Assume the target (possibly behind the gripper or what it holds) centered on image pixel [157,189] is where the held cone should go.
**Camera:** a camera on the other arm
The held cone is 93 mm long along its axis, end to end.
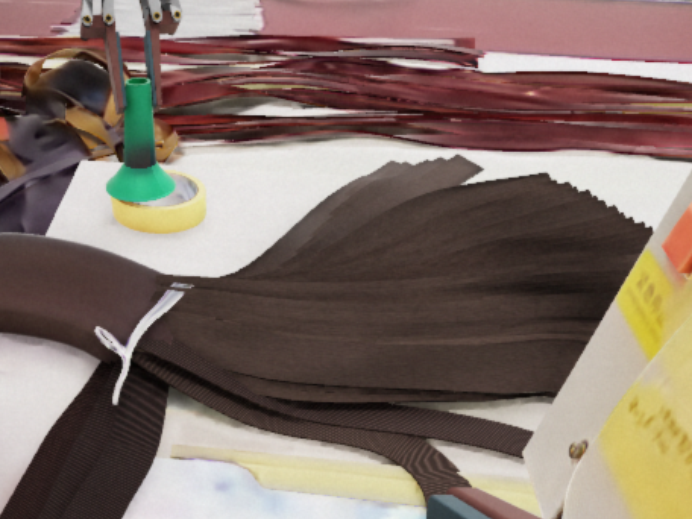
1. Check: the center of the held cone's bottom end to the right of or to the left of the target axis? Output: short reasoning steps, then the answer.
Lower end at (140, 187), target at (157, 189)
Gap along the axis ≈ 4.4 mm
Pushed straight in, it lands at (140, 191)
Its miss has a component of 17.2 px left
Scale that way ≈ 1.0 px/mm
Offset = 17.2 / 1.0 = 17.2 mm
=> Left
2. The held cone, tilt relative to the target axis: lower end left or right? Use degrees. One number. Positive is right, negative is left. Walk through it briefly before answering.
Lower end at (140, 187)
50 mm back along its center line: (138, 132)
If it were straight, that would be at (140, 133)
The difference has a component of 1.9 px left
At about 1.06 px/mm, that's 1.9 / 1.06 = 1.8 mm
Its top leans asin(1.8 / 50) = 2° that way, so its lower end points right
=> 2
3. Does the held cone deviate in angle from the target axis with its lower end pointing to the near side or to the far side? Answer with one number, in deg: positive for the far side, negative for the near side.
-2
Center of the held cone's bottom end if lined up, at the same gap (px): (157, 184)
